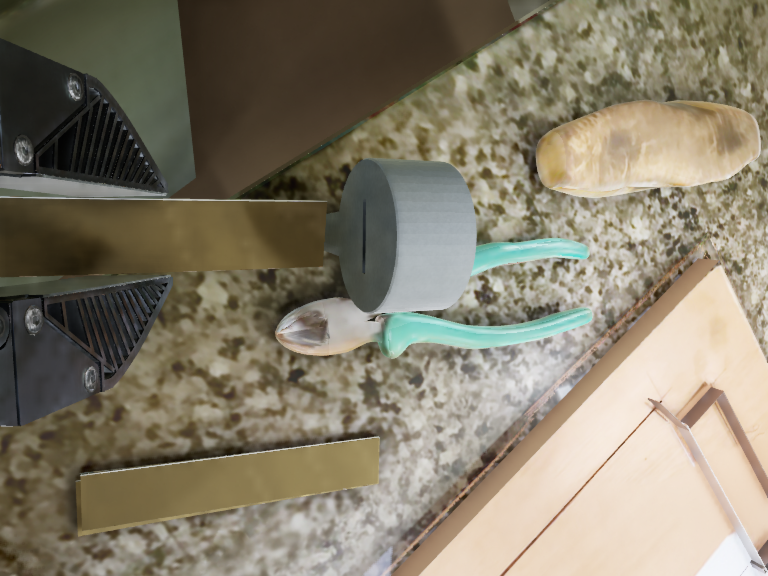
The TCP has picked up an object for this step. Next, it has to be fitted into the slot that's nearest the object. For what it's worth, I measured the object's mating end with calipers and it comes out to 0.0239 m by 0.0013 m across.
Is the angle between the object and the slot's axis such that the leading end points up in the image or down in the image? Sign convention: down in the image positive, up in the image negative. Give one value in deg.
-0.4

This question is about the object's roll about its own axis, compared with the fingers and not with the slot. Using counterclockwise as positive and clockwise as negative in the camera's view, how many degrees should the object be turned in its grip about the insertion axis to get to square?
+13.7°

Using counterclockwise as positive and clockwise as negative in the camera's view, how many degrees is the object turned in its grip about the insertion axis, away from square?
-13.7°

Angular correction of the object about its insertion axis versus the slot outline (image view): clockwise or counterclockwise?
counterclockwise

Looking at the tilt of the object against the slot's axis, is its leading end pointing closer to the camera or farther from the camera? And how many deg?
Farther, 0.5 deg

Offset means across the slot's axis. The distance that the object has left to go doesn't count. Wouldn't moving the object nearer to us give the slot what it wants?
Yes

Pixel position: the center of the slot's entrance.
(364, 236)

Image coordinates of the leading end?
(324, 234)

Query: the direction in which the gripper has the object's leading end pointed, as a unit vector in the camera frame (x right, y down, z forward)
[0.91, -0.04, 0.42]

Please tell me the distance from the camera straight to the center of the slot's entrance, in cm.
21.8 cm

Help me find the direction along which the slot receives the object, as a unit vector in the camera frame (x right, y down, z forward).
[0.91, -0.04, 0.41]

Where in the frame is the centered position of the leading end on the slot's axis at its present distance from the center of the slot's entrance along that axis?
(337, 236)

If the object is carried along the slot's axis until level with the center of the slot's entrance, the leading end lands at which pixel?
(349, 233)
